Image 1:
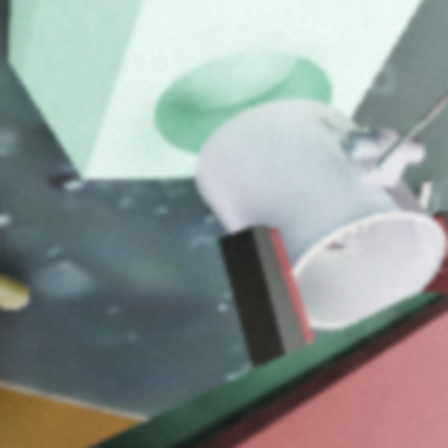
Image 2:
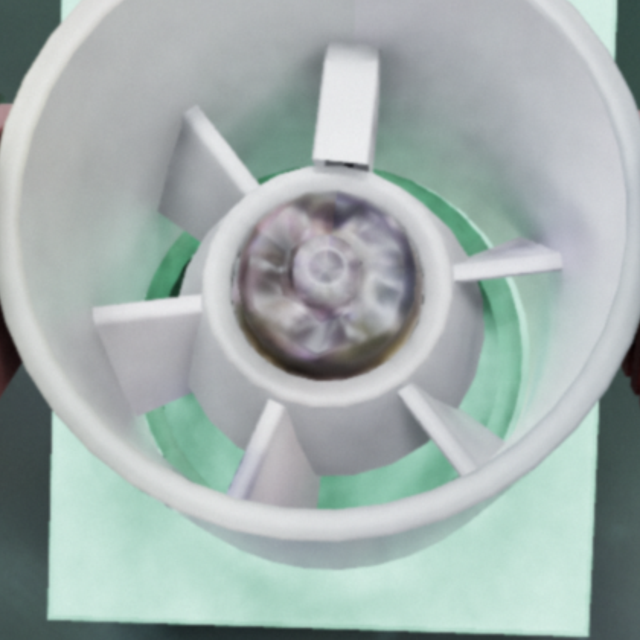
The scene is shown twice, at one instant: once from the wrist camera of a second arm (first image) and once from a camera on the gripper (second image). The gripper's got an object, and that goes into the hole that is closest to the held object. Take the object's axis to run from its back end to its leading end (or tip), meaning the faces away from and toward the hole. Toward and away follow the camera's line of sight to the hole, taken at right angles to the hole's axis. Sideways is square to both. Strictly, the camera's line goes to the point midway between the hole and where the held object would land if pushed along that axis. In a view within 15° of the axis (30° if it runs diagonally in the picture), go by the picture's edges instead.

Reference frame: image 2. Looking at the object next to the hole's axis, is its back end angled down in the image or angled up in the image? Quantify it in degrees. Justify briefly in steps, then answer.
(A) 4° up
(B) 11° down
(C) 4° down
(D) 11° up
Leading end at (331, 354)
50 mm back along its center line: (323, 225)
If it were straight, that would be at (337, 334)
The difference has a component of 110.2 px up in the image
At about 11.35 px/mm, that's 110.2 / 11.35 = 9.7 mm
Its back end leans asin(9.7 / 50) = 11° that way, so its leading end points down in the image
Final answer: D
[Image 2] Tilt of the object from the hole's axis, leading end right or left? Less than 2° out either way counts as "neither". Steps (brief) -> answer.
Leading end at (331, 354)
50 mm back along its center line: (323, 225)
If it were straight, that would be at (337, 334)
The difference has a component of 14.0 px left
At about 11.28 px/mm, that's 14.0 / 11.28 = 1.2 mm
Its back end leans asin(1.2 / 50) = 1° that way, so its leading end points right
Final answer: neither
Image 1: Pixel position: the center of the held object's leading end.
(283, 162)
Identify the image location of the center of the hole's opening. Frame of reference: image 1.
(249, 107)
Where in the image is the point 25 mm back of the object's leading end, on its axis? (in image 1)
(322, 212)
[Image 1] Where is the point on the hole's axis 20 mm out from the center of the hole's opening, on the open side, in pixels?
(278, 154)
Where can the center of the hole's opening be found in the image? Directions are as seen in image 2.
(329, 357)
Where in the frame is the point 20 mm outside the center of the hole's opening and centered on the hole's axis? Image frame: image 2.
(330, 353)
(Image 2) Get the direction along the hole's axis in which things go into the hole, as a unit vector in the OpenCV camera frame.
[-0.01, -0.05, 1.00]
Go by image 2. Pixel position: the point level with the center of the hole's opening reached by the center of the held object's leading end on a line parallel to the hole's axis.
(330, 359)
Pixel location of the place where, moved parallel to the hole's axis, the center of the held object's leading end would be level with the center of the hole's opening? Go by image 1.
(249, 107)
